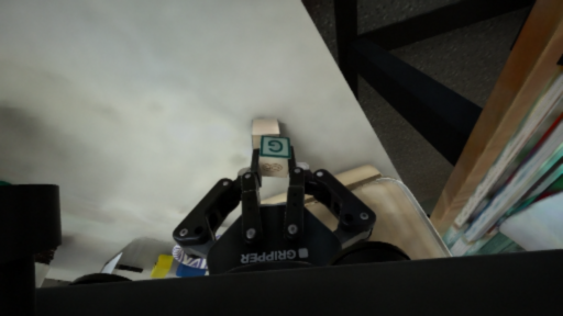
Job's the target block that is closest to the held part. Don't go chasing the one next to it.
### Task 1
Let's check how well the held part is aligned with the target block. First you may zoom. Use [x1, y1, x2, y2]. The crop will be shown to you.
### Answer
[230, 90, 340, 200]
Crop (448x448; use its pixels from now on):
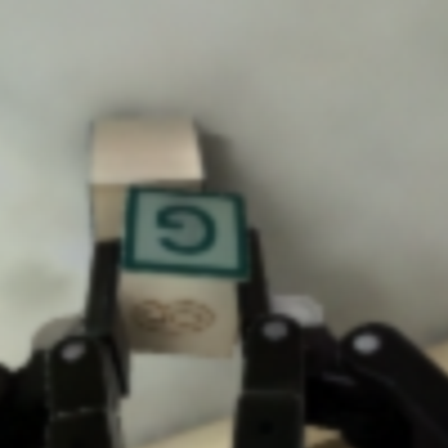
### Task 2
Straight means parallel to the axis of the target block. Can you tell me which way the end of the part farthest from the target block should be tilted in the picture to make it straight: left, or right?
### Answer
Right
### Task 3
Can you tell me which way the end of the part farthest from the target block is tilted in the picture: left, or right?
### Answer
Left
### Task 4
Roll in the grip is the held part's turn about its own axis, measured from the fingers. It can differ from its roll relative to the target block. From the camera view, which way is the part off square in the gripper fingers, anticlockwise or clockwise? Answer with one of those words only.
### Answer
clockwise
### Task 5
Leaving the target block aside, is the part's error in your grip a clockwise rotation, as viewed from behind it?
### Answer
Yes
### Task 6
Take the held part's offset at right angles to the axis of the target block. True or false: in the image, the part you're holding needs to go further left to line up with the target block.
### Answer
True
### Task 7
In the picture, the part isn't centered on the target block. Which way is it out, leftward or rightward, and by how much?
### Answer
Rightward, 8.6 mm
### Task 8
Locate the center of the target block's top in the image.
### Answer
(147, 226)
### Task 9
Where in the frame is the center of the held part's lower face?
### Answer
(180, 231)
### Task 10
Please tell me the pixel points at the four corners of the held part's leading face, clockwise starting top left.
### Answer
(126, 183), (245, 193), (228, 274), (121, 266)
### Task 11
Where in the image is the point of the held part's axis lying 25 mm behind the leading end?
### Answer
(180, 302)
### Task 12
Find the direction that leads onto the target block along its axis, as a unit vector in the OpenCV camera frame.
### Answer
[-0.10, -0.69, 0.72]
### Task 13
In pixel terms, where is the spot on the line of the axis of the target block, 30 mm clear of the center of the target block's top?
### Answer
(152, 306)
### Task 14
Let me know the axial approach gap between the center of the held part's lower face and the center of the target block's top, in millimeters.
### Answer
3.0 mm
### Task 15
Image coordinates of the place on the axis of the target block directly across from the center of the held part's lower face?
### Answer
(148, 234)
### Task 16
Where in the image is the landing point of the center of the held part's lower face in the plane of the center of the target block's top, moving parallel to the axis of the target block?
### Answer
(179, 224)
